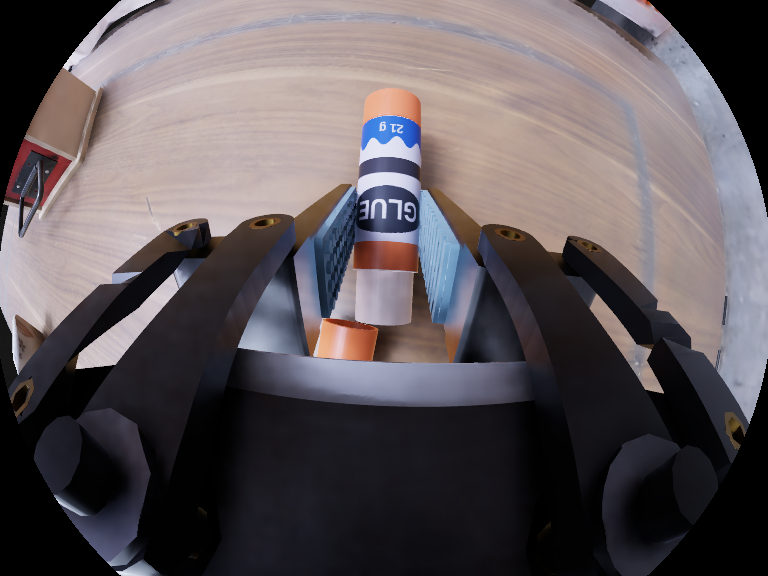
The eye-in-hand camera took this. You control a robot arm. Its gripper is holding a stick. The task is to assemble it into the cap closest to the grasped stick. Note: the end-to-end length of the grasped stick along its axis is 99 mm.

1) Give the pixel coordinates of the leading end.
(383, 320)
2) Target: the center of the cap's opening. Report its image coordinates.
(350, 324)
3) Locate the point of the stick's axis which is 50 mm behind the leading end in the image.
(388, 199)
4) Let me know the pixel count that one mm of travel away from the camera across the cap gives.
0.3
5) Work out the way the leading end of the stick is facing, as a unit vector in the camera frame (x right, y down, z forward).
[-0.05, 1.00, 0.05]
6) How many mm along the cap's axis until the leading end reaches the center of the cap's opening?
6 mm
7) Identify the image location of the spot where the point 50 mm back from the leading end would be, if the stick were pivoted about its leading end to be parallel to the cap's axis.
(404, 203)
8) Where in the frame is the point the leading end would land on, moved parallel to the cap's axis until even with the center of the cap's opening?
(380, 333)
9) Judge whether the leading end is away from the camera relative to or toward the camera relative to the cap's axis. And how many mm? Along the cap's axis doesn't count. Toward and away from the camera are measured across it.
Hard to tell from this view: probably between 27 mm toward and 12 mm toward. A closer look or another angle would help.
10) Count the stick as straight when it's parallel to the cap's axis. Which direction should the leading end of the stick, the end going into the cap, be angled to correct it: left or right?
left
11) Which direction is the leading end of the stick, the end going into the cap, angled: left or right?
right
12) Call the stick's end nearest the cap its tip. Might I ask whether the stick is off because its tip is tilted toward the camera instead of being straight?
No
